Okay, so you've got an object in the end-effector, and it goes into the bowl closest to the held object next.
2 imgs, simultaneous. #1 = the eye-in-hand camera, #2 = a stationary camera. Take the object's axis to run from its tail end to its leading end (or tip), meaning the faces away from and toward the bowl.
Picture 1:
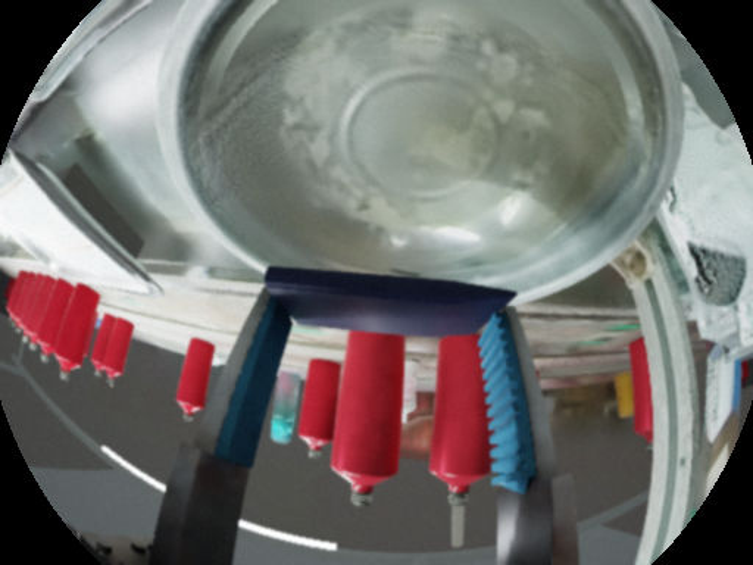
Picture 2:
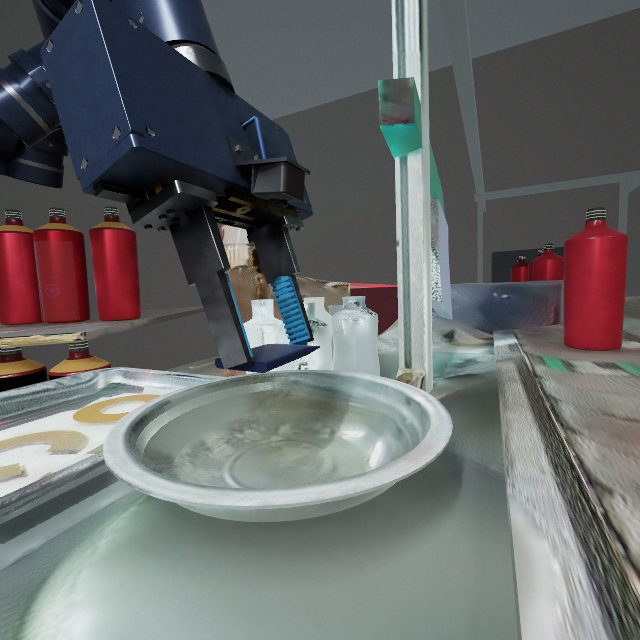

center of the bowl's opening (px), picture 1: (423, 216)
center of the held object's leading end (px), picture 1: (379, 299)
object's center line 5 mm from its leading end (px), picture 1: (377, 315)
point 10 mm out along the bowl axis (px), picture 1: (423, 237)
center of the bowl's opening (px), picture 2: (287, 409)
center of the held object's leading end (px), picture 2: (269, 359)
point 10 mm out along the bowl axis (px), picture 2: (286, 394)
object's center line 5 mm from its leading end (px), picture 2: (269, 351)
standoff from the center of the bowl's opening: 36 mm
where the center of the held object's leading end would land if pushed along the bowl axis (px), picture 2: (272, 415)
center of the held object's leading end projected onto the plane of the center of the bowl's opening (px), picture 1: (387, 209)

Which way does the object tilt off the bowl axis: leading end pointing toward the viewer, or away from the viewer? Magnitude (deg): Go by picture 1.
toward, 1°

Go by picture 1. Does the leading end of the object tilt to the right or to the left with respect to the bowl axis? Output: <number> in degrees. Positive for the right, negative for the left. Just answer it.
1

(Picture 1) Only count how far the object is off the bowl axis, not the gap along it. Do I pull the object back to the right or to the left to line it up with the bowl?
right

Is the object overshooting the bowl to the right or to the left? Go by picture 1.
left

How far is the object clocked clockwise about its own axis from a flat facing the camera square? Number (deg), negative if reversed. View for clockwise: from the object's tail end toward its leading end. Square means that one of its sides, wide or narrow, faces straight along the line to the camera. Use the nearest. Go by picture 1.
-2

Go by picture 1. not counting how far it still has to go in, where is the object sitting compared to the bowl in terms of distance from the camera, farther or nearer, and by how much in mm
nearer, 3 mm

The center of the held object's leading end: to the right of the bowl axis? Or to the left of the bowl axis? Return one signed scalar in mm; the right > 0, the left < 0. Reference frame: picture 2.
-9

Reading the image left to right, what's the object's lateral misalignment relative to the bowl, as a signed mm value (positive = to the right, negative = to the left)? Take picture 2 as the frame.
-9 mm
